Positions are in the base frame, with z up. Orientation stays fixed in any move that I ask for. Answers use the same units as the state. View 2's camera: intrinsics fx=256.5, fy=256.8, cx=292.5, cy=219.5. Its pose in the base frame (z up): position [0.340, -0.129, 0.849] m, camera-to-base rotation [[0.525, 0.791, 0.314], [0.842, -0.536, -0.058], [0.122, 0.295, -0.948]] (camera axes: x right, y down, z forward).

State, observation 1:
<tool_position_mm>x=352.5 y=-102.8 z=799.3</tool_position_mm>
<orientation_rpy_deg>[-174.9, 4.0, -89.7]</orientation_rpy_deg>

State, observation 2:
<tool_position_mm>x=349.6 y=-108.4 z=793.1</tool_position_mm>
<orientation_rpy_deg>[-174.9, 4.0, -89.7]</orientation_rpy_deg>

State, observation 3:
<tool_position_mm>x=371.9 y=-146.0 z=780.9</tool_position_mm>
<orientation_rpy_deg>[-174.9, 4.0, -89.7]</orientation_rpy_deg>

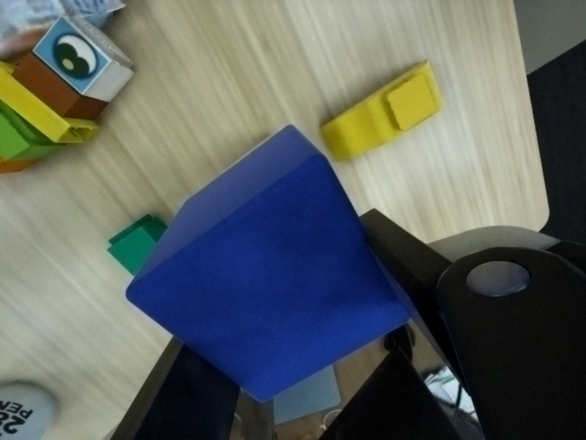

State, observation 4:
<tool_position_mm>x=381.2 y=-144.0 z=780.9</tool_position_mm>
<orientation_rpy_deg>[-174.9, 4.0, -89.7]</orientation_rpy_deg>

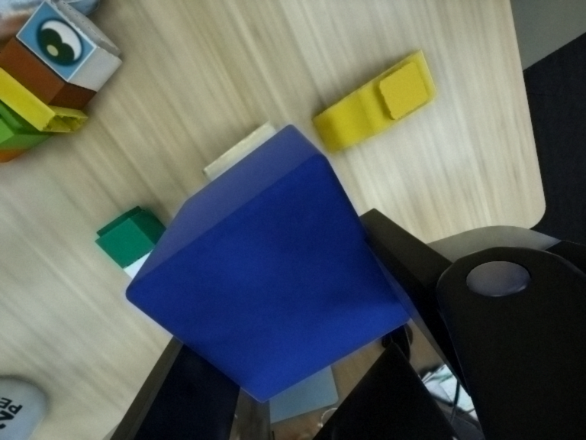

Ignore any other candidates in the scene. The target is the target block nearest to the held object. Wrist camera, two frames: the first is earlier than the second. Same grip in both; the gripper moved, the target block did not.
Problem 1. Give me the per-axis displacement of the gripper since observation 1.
x=28.7 y=-41.2 z=-18.4
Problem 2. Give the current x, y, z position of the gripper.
x=381.2 y=-144.0 z=780.9
